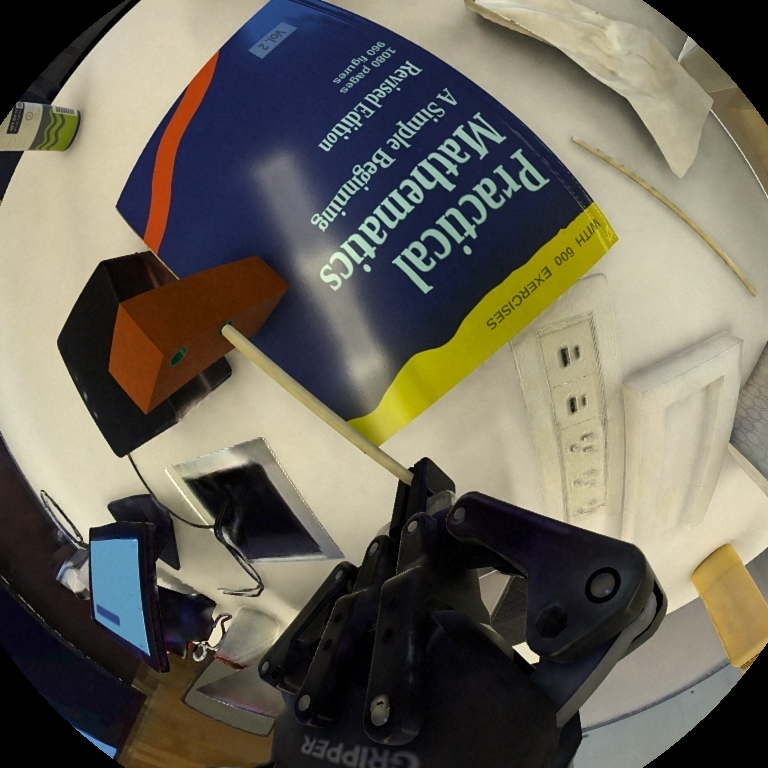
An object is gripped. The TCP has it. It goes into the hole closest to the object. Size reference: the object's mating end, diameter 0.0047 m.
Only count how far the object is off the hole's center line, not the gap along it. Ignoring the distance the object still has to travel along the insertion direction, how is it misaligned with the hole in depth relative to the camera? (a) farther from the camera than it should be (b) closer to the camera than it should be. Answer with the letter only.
b
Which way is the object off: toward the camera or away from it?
Toward the camera, 8.7 mm.
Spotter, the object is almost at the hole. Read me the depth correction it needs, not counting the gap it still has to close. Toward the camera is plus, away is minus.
-8.7 mm
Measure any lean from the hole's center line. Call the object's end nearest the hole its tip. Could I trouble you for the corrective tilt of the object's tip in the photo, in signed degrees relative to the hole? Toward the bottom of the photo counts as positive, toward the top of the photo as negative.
-3°
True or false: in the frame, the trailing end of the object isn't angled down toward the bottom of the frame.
True
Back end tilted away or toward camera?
away
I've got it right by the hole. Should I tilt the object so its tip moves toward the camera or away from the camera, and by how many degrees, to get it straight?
Tip away from the camera, 3°
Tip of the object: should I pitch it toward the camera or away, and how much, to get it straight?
Away, 3°
